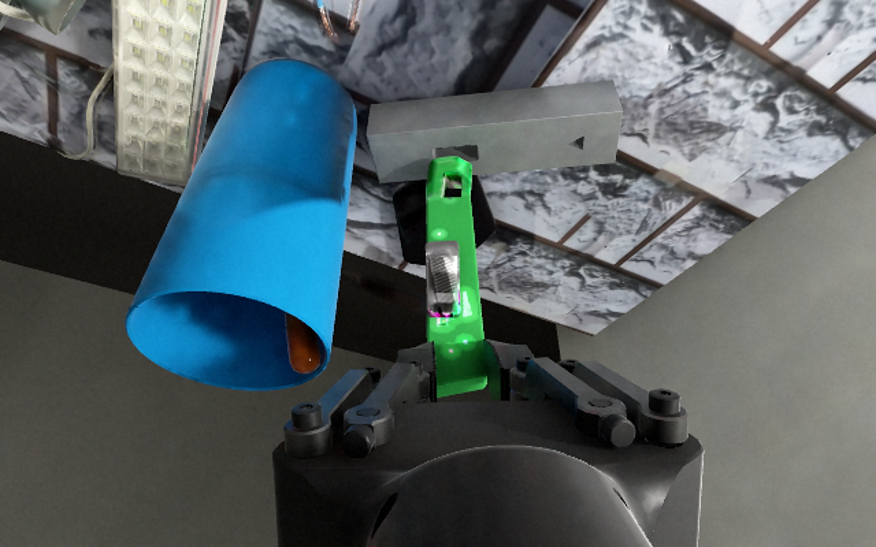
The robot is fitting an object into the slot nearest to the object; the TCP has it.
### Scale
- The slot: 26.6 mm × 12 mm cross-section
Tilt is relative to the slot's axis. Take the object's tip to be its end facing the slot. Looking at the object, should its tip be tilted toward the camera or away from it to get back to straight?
toward
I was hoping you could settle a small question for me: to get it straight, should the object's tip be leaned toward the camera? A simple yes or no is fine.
Yes
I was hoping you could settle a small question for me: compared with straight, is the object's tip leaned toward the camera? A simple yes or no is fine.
No
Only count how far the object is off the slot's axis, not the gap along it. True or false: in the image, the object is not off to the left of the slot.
False
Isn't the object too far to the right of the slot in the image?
No
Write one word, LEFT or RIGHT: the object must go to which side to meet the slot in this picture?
RIGHT
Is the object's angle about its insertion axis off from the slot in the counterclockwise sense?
No.
